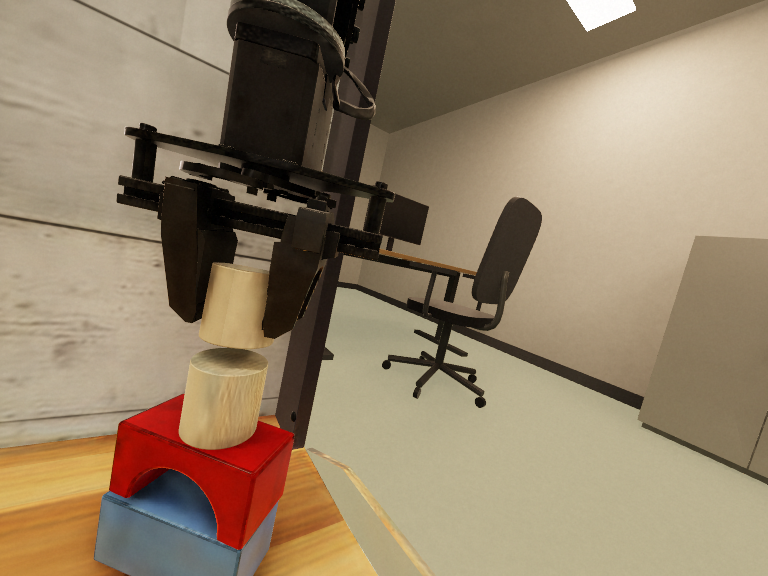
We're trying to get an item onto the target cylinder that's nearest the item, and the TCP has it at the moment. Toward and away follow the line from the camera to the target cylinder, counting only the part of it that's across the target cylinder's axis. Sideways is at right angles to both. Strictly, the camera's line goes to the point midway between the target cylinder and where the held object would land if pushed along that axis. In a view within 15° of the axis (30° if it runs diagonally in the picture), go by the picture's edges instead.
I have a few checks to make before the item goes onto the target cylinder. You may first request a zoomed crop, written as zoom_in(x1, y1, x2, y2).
zoom_in(160, 250, 330, 420)
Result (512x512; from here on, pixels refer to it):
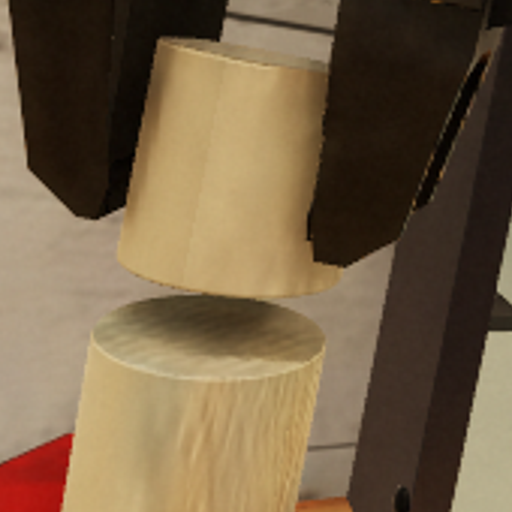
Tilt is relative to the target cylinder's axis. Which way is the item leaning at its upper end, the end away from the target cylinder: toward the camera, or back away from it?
Back away from it
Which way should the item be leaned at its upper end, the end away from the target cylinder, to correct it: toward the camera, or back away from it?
Toward the camera
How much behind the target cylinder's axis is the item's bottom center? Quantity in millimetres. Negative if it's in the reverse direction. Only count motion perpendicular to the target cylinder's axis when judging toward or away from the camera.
5
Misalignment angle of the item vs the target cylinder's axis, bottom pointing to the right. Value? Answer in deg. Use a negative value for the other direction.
-1
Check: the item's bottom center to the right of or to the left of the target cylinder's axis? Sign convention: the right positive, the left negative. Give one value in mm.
1
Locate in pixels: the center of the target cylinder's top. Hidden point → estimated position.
x=215, y=330
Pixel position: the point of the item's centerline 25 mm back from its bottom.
x=269, y=89
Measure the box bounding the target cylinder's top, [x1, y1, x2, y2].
[92, 292, 325, 376]
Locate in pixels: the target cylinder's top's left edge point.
x=92, y=323
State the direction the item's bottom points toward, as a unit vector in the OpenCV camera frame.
[-0.21, 0.98, 0.04]
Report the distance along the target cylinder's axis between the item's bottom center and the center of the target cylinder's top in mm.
7 mm
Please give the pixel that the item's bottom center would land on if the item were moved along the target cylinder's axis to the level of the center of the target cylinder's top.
x=225, y=317
